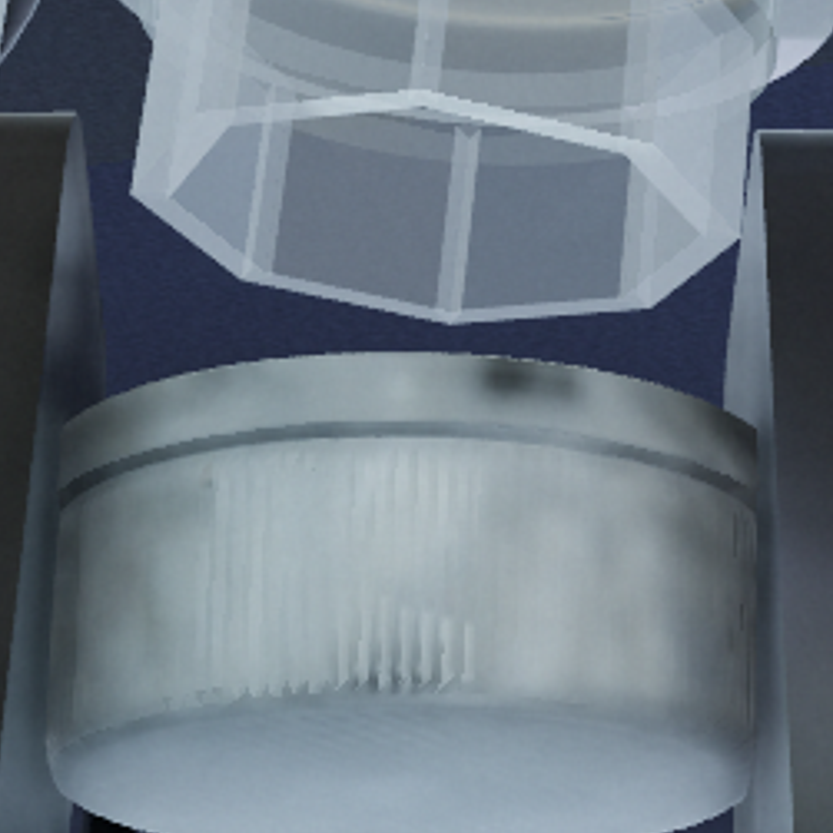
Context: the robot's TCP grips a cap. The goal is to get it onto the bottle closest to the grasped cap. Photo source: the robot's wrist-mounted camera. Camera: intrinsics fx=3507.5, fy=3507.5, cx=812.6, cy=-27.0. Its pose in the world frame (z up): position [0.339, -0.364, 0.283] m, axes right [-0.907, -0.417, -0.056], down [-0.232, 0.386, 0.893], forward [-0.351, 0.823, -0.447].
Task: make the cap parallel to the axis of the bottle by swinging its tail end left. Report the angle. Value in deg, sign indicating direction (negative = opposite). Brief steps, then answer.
Leading end at x=417, y=474
10 mm back along its center line: x=409, y=730
If it were straight, that would be at x=389, y=728
The difference has a component of 20.2 px right
At about 26.71 px/mm, that's 20.2 / 26.71 = 0.8 mm
Its tail end leans asin(0.8 / 10) = 5° that way, so its leading end points left
So: 5

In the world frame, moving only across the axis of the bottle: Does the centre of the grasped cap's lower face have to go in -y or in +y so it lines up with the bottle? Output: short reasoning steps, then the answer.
Move right ≈ -0.4 mm, along [-0.96, -0.29, 0.00]
Move away from the camera ≈ -5.4 mm, along [-0.29, 0.96, 0.00]
y: -0.4 × -0.29 + -5.4 × 0.96 = -5.1 mm
So: -y

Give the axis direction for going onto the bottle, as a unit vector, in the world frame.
[0.00, 0.00, -1.00]

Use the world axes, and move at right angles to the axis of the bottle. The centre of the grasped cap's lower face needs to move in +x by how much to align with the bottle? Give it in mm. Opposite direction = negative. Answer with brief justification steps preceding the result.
Move right ≈ -0.4 mm, along [-0.96, -0.29, 0.00]
Move away from the camera ≈ -5.4 mm, along [-0.29, 0.96, 0.00]
x: -0.4 × -0.96 + -5.4 × -0.29 = 2.0 mm
So: 2.0

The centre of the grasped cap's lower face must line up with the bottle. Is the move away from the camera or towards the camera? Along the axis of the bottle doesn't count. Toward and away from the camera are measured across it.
Towards

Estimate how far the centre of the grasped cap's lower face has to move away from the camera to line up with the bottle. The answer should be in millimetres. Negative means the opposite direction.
-5.4

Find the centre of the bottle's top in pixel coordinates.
x=436, y=215

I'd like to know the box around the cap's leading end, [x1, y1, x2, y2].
[43, 349, 785, 577]

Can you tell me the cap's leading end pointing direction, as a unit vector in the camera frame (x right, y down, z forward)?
[-0.02, -0.90, 0.44]

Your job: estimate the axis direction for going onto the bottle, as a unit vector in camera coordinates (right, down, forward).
[0.06, -0.89, 0.45]

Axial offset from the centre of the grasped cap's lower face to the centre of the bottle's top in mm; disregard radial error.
8.6 mm

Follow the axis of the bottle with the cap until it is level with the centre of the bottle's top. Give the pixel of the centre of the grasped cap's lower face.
x=440, y=267
